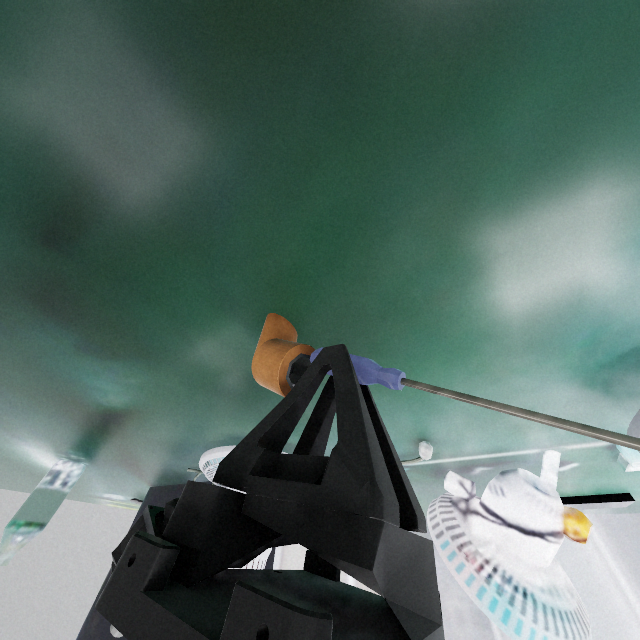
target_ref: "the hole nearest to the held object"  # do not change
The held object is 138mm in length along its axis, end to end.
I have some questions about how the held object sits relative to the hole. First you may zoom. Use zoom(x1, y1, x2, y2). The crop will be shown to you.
zoom(260, 310, 380, 430)
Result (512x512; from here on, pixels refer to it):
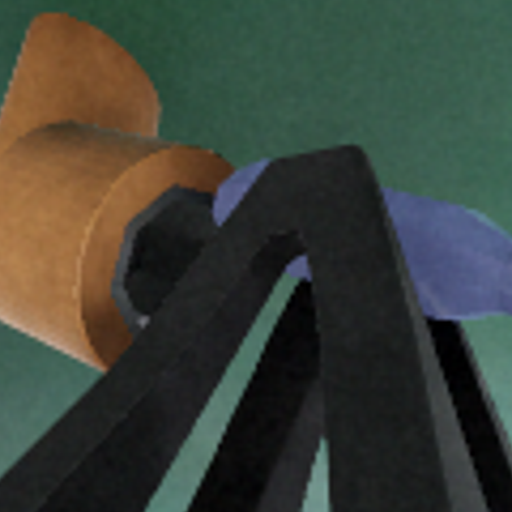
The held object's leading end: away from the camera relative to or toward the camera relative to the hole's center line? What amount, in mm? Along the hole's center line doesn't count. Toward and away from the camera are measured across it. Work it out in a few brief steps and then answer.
Leading end at x=236, y=204, hole at x=177, y=265
Gap along the axis ≈ 2.0 mm
Pushed straight in, it lands at x=227, y=201
Its miss has a component of 29.4 px away from the camera
Scale that way ≈ 4.77 px/mm
Offset = 29.4 / 4.77 = 6.2 mm
Answer: Away, 6.2 mm
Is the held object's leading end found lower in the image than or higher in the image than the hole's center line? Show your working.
Leading end at x=236, y=204, hole at x=177, y=265
Gap along the axis ≈ 2.0 mm
Pushed straight in, it lands at x=227, y=201
Its miss has a component of 75.4 px up in the image
Scale that way ≈ 6.82 px/mm
Offset = 75.4 / 6.82 = 11.1 mm
Answer: Higher
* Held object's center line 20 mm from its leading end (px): x=338, y=231
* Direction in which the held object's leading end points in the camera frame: [-0.72, -0.07, 0.69]
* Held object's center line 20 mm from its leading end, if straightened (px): x=337, y=230
